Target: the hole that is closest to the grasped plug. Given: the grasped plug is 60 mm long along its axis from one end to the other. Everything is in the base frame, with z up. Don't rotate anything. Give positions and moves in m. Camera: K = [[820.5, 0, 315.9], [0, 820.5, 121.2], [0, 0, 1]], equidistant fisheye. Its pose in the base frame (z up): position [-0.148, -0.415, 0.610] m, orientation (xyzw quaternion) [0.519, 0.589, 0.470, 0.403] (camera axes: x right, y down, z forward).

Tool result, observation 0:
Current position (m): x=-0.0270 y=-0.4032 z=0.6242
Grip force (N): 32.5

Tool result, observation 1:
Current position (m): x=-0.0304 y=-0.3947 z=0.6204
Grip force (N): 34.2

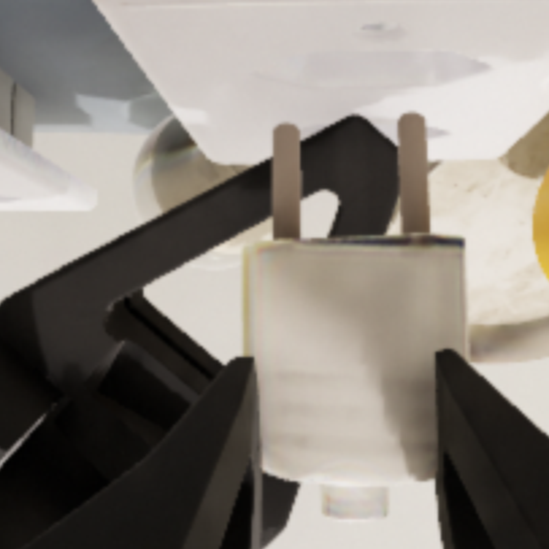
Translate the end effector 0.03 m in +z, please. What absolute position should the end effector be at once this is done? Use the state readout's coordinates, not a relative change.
x=-0.0304 y=-0.3947 z=0.6504
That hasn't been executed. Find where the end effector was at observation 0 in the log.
x=-0.0270 y=-0.4032 z=0.6242
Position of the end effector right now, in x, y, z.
x=-0.0304 y=-0.3947 z=0.6204
